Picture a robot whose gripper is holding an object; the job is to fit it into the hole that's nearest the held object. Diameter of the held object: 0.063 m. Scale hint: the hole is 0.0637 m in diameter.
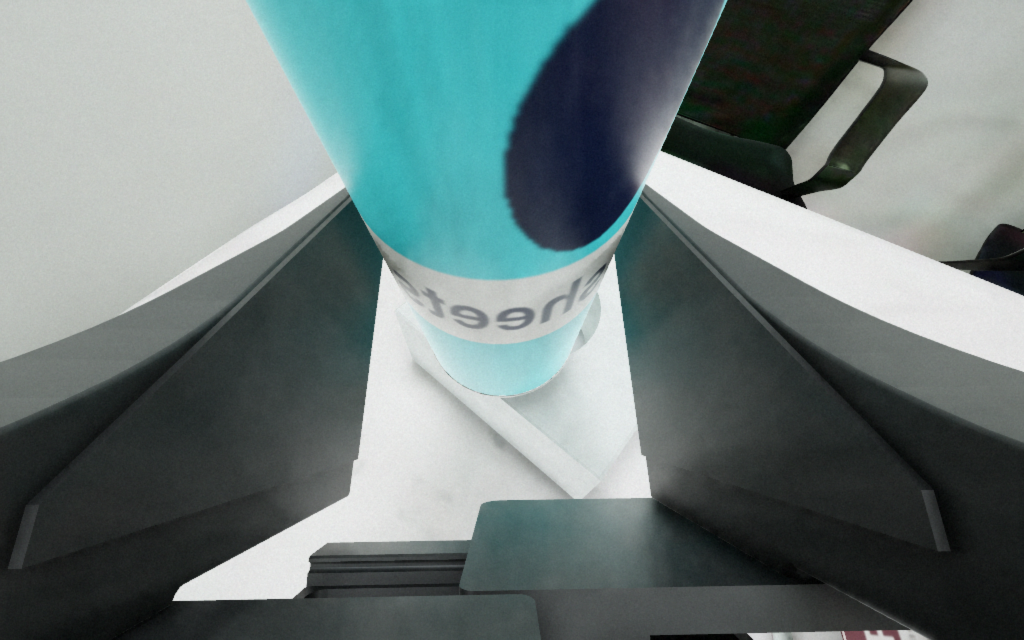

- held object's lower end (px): [502, 325]
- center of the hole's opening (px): [534, 301]
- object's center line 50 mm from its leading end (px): [500, 267]
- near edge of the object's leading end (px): [495, 397]
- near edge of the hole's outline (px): [531, 361]
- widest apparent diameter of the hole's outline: 133 px
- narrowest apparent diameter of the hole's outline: 108 px
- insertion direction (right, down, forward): [-0.03, 0.54, 0.84]
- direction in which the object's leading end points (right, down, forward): [-0.01, 0.39, 0.92]
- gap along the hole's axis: 10.1 mm
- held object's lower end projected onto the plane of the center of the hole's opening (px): [502, 337]
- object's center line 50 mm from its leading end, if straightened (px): [504, 246]
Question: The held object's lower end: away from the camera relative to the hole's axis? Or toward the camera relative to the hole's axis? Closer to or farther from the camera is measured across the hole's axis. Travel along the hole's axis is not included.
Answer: toward
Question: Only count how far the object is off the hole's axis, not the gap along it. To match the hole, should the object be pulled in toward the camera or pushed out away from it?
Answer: Pushed out
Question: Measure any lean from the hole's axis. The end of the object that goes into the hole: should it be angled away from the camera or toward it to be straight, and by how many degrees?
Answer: Toward the camera, 10°
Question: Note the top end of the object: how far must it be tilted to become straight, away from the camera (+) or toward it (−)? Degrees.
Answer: 10°
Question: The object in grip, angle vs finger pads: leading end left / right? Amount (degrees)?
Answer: 0 degrees
